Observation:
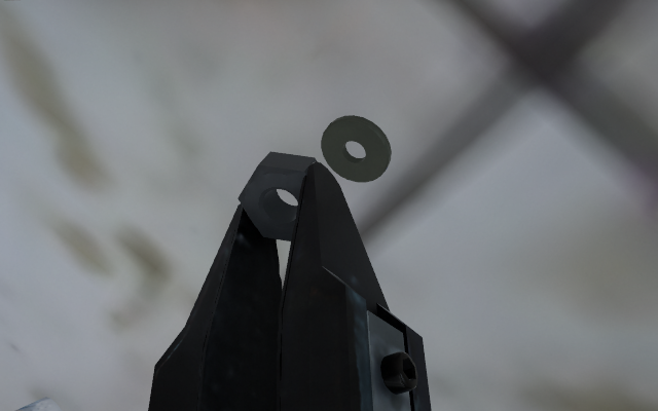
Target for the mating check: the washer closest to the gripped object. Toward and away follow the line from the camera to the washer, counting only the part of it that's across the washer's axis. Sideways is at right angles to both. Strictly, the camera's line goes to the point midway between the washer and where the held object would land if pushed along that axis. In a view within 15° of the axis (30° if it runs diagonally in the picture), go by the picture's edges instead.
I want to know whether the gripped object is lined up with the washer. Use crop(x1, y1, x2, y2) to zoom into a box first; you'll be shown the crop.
crop(230, 60, 430, 260)
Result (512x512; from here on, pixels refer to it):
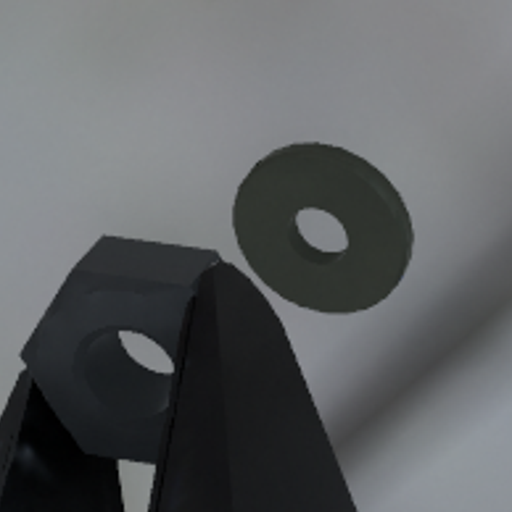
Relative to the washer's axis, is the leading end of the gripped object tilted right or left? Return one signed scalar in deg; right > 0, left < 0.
-2
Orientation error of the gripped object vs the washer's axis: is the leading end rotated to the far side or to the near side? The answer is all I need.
Far side
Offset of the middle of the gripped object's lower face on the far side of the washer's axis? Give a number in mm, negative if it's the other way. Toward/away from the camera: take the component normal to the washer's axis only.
-0.9
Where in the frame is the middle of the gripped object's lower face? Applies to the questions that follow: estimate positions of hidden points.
[164, 329]
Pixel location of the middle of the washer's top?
[317, 237]
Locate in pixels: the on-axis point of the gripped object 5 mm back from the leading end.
[141, 359]
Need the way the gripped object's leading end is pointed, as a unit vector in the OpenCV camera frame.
[0.28, -0.46, 0.85]
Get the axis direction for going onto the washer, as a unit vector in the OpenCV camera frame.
[0.38, -0.55, 0.75]
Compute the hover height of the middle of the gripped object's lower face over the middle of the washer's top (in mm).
22.0 mm
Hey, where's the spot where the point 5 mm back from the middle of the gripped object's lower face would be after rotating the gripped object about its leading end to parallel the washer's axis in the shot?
[135, 365]
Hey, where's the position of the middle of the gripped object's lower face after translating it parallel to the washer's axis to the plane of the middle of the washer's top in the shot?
[273, 193]
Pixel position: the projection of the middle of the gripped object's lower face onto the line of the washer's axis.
[214, 377]
